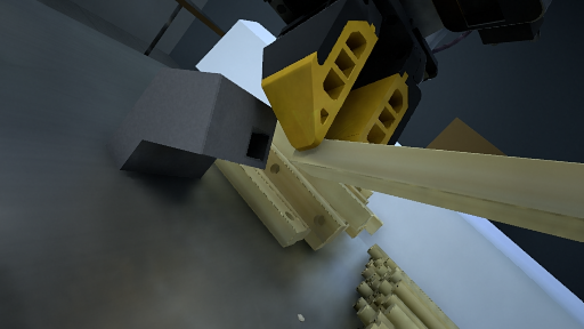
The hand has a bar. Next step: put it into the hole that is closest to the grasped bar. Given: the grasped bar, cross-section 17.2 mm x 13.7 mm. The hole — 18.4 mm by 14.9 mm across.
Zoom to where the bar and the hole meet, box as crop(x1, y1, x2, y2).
crop(220, 10, 470, 260)
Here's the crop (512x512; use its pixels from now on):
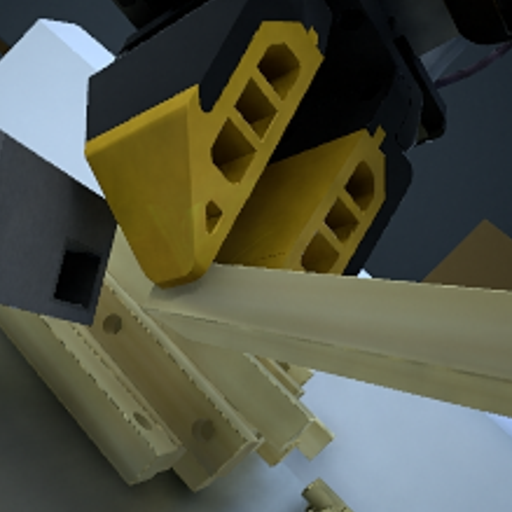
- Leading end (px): [176, 299]
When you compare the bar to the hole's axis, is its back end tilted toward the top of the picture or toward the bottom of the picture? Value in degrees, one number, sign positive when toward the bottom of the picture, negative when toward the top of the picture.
-2
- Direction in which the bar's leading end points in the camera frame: [-0.60, -0.13, 0.79]
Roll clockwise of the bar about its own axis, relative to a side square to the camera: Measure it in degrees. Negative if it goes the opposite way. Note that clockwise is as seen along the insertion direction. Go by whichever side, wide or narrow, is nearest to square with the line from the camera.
21
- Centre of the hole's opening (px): [78, 276]
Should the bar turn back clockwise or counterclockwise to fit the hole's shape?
counterclockwise
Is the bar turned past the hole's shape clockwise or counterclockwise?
clockwise
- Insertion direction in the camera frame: [-0.89, -0.21, 0.41]
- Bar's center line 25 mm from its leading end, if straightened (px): [274, 320]
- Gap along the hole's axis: 29 mm
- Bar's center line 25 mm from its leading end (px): [250, 312]
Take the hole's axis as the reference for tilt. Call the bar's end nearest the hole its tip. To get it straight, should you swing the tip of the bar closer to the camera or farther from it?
closer
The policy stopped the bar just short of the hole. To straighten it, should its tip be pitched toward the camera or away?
Its tip should be pitched toward the camera.
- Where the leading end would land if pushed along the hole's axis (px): [78, 278]
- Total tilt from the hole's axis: 28 deg
